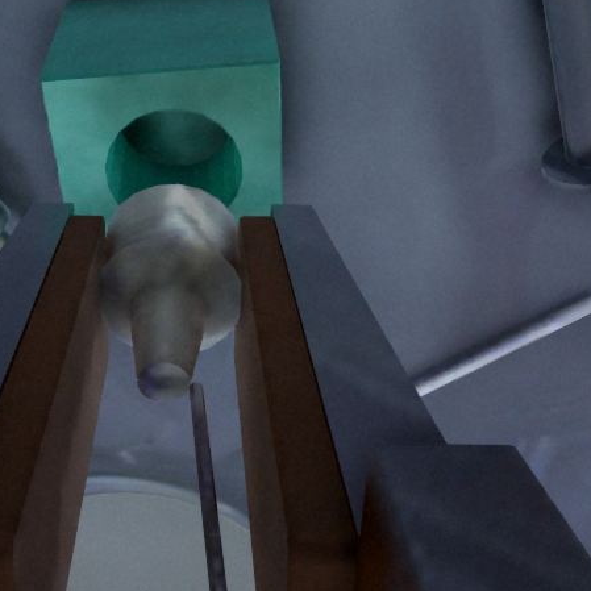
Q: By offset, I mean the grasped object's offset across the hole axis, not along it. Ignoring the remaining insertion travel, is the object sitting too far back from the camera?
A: No.

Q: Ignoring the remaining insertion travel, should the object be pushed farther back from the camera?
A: Yes.
